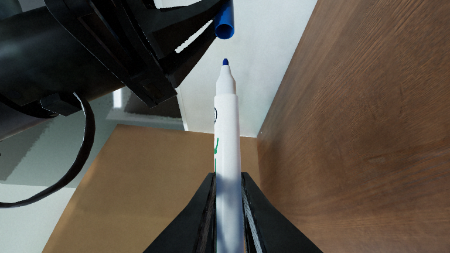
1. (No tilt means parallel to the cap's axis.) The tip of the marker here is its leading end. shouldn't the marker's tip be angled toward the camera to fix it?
no

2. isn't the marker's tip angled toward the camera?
yes

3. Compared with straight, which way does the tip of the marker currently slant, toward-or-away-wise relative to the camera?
Toward the camera

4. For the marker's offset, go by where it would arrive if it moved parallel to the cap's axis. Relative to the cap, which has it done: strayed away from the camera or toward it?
toward

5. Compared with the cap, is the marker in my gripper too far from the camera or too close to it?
It's too close to the camera.

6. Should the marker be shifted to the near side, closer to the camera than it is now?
No
